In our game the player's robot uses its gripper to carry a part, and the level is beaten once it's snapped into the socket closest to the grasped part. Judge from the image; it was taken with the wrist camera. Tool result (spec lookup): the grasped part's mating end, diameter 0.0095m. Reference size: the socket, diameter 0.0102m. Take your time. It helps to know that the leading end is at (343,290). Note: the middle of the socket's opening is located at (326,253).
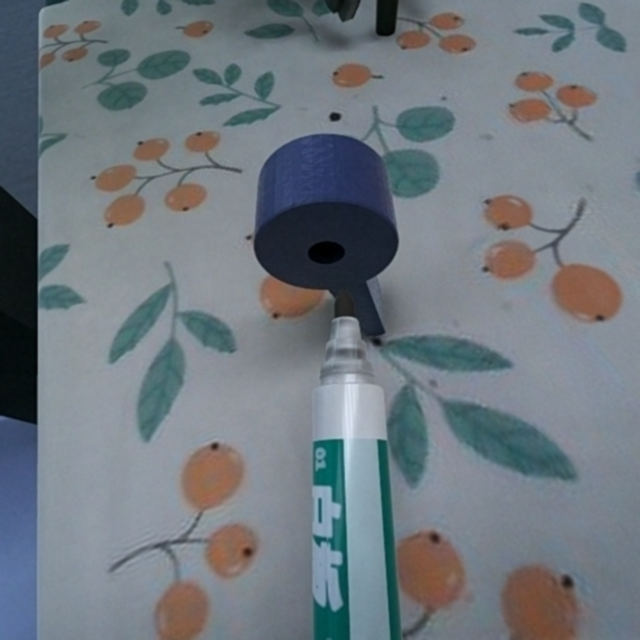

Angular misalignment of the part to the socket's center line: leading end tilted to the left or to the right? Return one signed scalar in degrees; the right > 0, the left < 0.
+1
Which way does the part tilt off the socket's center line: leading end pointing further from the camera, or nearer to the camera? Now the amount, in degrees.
4 deg nearer
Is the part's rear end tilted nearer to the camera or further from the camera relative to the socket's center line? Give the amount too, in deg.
4 deg further
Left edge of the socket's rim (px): (307,254)
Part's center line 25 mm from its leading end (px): (347,387)
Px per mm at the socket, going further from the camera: 2.2
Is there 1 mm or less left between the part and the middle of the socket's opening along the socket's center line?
No
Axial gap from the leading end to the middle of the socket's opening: 12.1 mm
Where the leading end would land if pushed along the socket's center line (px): (341,252)
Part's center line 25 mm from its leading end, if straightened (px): (349,385)
